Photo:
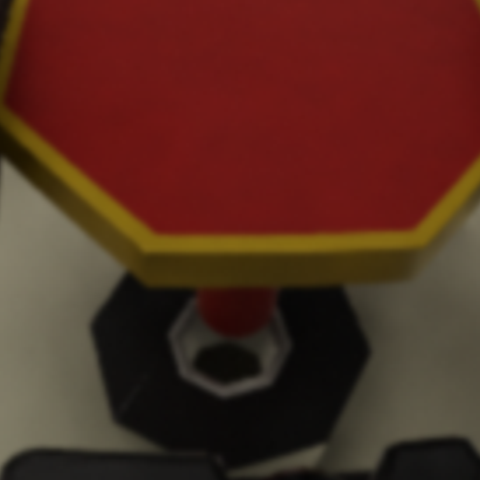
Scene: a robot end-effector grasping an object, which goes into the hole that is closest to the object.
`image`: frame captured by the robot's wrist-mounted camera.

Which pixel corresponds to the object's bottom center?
[235, 312]

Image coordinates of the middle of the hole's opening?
[230, 340]

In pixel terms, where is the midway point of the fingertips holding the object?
[257, 0]

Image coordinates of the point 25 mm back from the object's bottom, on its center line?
[245, 221]

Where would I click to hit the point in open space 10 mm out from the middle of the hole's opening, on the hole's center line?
[233, 316]

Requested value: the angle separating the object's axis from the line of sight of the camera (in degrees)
33

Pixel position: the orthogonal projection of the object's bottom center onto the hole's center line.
[230, 336]

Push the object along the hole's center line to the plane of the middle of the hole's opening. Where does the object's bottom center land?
[234, 316]

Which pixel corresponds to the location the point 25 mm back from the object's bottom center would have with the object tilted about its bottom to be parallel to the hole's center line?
[244, 240]

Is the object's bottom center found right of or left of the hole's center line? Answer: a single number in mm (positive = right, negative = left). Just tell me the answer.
0.2

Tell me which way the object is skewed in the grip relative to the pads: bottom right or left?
left

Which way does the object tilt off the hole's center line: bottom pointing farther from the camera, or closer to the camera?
closer

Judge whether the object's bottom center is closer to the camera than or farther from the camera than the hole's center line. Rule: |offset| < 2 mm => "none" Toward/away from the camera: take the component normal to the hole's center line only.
farther

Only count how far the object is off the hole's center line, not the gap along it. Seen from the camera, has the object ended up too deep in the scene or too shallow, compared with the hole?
Too deep
